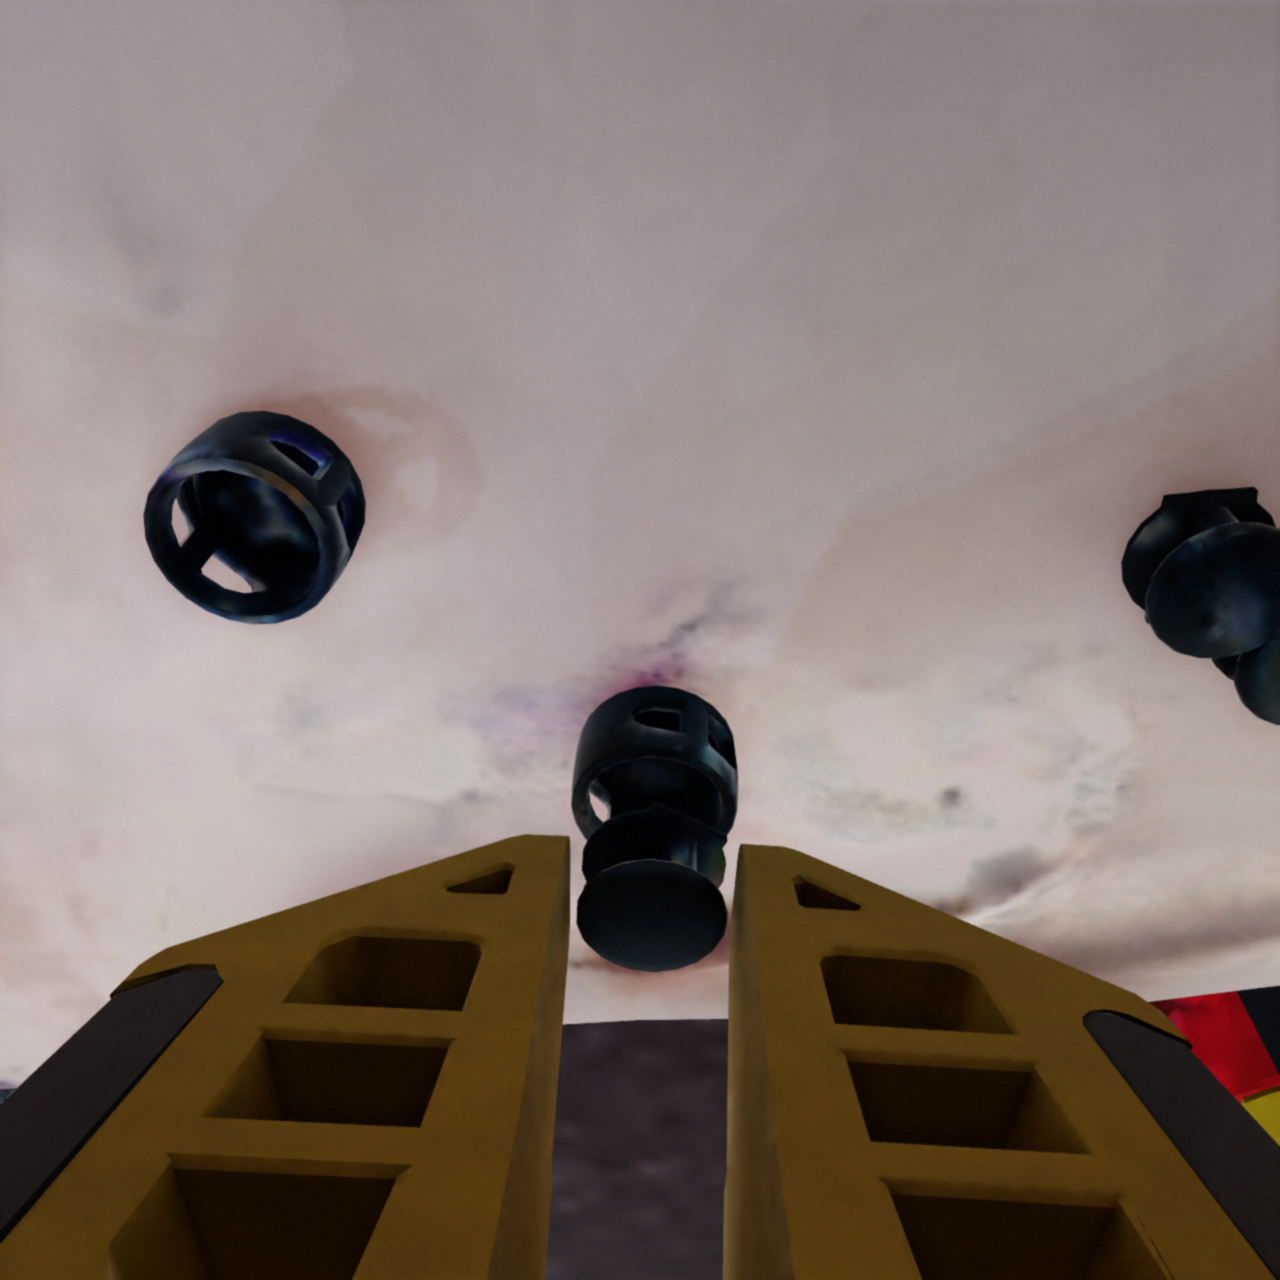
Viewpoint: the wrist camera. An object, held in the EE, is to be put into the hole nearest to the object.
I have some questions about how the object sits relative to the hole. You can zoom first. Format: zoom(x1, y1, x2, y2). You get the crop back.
zoom(520, 750, 780, 1010)
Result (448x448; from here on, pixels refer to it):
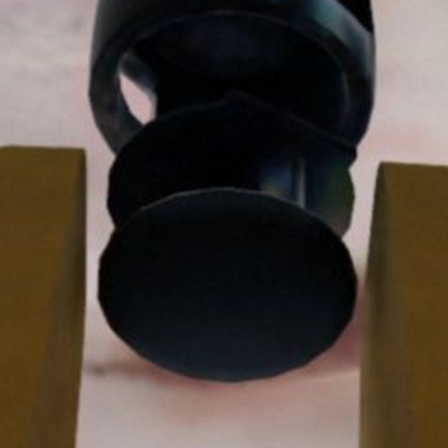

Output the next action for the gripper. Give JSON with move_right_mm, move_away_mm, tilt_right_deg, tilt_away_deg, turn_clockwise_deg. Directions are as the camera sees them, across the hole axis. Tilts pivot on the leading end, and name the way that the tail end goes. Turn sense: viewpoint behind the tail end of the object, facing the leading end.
{"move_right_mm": -0.2, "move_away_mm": 0.0, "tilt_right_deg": 0, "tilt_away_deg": -1, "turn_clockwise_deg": 0}

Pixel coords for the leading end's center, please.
[230, 189]

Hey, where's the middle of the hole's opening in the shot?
[230, 107]

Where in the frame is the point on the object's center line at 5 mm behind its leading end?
[227, 261]

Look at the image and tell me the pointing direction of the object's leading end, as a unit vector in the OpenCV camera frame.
[0.04, -0.57, 0.82]

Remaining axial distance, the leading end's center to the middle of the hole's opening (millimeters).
6 mm

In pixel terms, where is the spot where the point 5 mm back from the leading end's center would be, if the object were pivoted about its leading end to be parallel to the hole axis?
[227, 260]

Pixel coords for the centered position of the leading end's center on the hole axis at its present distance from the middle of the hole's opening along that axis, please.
[226, 189]

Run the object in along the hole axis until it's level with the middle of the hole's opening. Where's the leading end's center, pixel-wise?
[234, 107]
